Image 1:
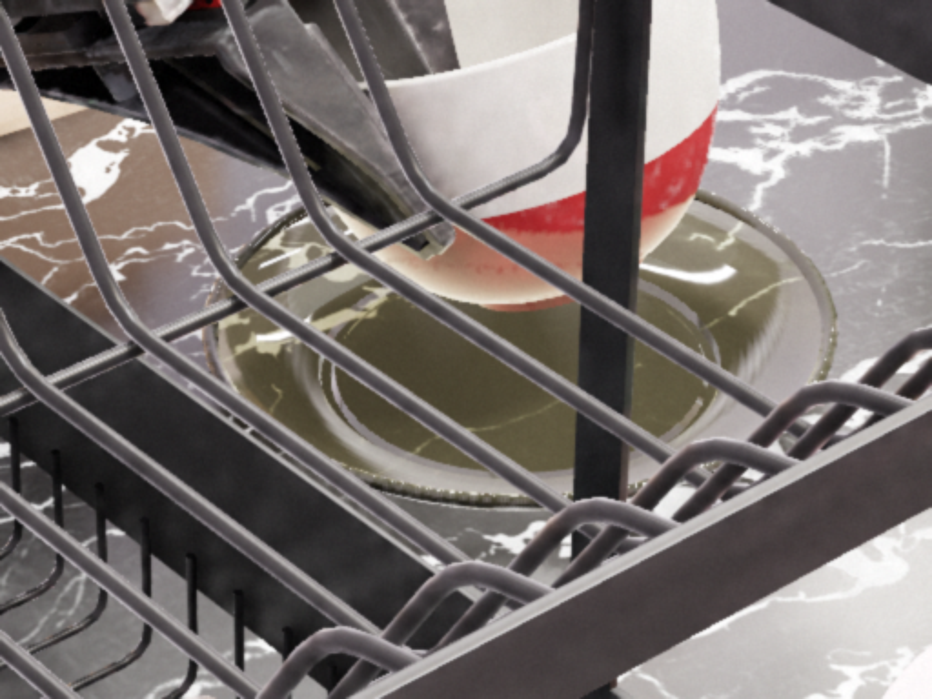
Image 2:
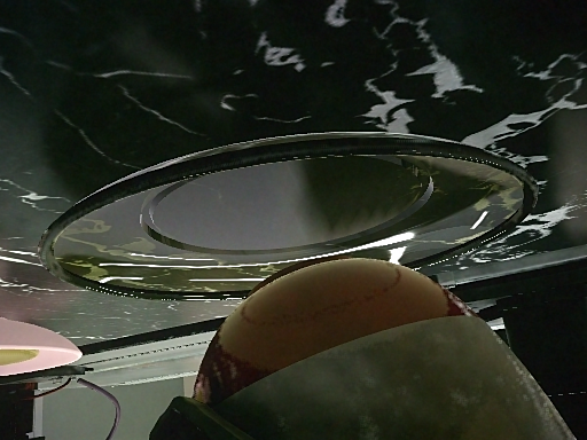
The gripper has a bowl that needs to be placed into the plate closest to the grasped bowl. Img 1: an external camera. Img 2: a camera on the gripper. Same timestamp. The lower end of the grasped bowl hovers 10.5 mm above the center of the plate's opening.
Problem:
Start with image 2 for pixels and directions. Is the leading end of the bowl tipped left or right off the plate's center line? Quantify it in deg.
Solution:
left, 12°
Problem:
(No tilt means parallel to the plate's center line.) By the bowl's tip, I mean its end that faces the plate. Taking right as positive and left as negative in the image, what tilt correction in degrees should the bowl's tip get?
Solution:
12°
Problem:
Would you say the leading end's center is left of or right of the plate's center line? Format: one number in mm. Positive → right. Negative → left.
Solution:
+1.7
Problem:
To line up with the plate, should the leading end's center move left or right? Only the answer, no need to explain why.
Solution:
left
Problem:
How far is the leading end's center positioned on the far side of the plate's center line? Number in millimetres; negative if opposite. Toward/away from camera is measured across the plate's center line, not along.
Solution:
+10.1
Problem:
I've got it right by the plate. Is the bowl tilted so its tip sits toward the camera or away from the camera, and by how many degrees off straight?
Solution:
Tip away from the camera, 13°
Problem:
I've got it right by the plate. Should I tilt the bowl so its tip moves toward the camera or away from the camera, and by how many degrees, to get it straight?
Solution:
Tip toward the camera, 13°
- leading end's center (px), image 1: x=558, y=270
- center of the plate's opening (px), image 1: x=519, y=314
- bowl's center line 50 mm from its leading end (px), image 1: x=506, y=84
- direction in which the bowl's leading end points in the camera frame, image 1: [0.26, 0.89, 0.38]
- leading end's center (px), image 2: x=303, y=289
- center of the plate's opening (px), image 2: x=293, y=254
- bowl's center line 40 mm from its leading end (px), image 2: x=345, y=400
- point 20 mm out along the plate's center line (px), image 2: x=301, y=313
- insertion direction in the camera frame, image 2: [-0.12, -0.94, 0.31]
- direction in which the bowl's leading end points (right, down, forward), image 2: [-0.32, -0.80, 0.50]
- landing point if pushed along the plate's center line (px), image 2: x=299, y=260
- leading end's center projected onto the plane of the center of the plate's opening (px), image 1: x=558, y=306
